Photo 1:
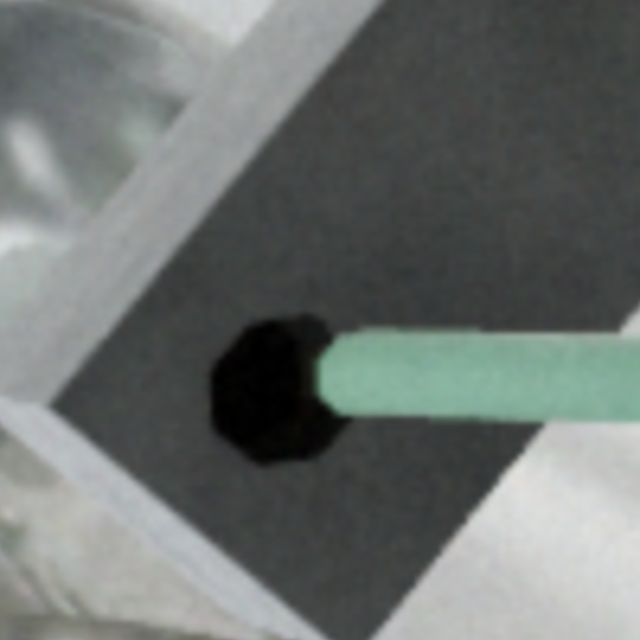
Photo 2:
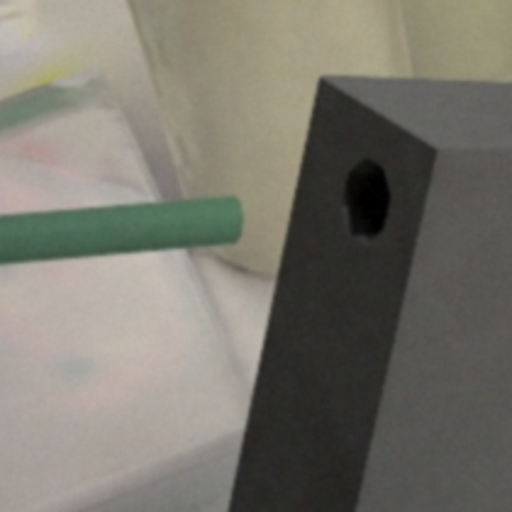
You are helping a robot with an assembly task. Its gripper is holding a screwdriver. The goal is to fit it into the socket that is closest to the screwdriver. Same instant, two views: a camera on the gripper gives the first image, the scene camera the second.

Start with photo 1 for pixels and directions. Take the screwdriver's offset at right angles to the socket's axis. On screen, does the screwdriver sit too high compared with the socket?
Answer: Yes

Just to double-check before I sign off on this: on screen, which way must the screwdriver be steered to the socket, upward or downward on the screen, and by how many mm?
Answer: Downward, 1.6 mm

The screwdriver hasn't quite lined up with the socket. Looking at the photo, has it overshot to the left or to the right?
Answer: It has overshot to the right.

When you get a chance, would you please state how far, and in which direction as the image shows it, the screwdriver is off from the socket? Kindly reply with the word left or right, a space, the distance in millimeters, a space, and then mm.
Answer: right 0.7 mm

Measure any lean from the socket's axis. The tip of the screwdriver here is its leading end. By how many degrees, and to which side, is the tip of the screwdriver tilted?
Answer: 8° to the left
